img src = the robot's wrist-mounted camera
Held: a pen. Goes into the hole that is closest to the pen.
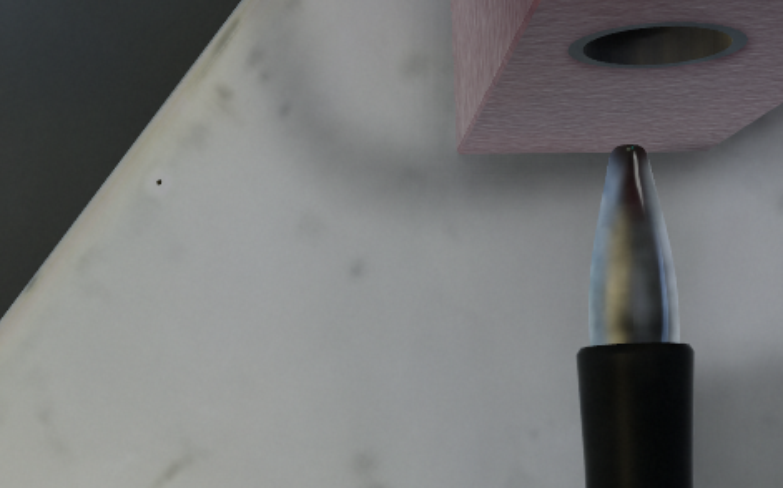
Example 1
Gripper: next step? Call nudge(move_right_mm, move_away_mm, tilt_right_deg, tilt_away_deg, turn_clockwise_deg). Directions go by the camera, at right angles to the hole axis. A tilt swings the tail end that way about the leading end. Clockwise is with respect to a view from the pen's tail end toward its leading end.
nudge(3.0, -4.0, -1, 3, 0)

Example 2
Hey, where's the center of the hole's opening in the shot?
(657, 46)

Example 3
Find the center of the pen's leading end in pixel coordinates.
(628, 147)

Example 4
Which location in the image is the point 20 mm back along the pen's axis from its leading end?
(636, 356)

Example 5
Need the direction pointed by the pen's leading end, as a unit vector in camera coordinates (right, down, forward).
[-0.04, -1.00, -0.01]

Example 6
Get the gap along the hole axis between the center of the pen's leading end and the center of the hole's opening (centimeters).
0.8

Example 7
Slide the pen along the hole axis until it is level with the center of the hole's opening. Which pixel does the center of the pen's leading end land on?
(625, 59)
